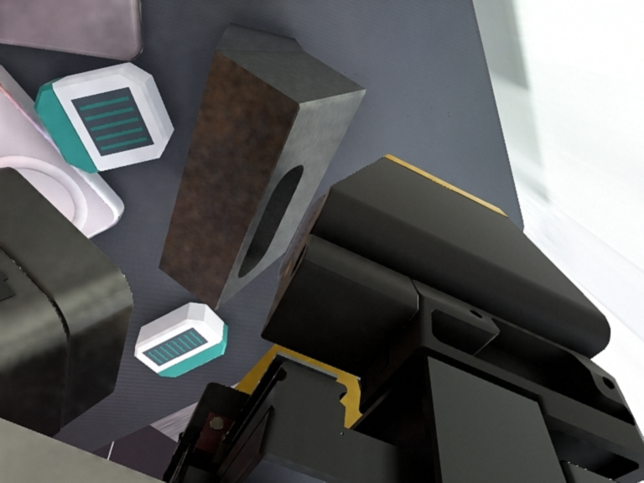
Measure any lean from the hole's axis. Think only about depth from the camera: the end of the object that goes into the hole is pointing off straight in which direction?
Away from the camera
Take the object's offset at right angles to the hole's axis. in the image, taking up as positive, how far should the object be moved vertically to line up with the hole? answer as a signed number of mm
-3.4 mm
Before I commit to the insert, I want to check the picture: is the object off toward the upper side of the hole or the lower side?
It's off toward the upper side in the picture.
